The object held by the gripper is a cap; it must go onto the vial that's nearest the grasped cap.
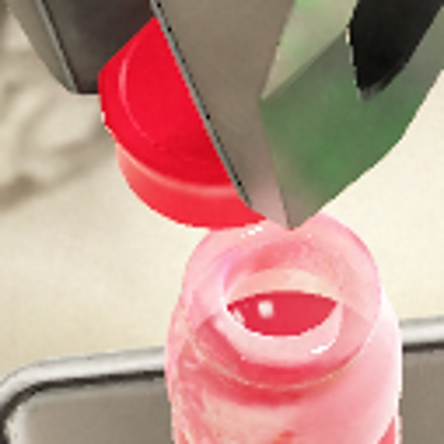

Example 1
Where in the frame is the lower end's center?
x=219, y=145

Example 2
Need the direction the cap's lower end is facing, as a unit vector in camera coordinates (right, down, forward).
[0.03, 0.52, 0.85]

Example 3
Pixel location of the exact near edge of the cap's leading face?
x=222, y=232

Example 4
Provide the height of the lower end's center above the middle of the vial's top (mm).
9.9 mm

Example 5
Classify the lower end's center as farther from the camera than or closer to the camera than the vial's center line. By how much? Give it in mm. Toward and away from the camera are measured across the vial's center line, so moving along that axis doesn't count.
farther, 6.7 mm

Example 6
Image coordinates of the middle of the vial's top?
x=280, y=283

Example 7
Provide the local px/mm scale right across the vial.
12.7

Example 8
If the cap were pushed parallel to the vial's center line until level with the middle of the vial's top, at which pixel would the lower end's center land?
x=222, y=213

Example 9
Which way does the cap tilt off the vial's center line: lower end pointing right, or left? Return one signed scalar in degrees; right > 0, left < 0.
-1

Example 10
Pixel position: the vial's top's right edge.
x=380, y=278

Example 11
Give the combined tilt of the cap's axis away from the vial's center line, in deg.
1°
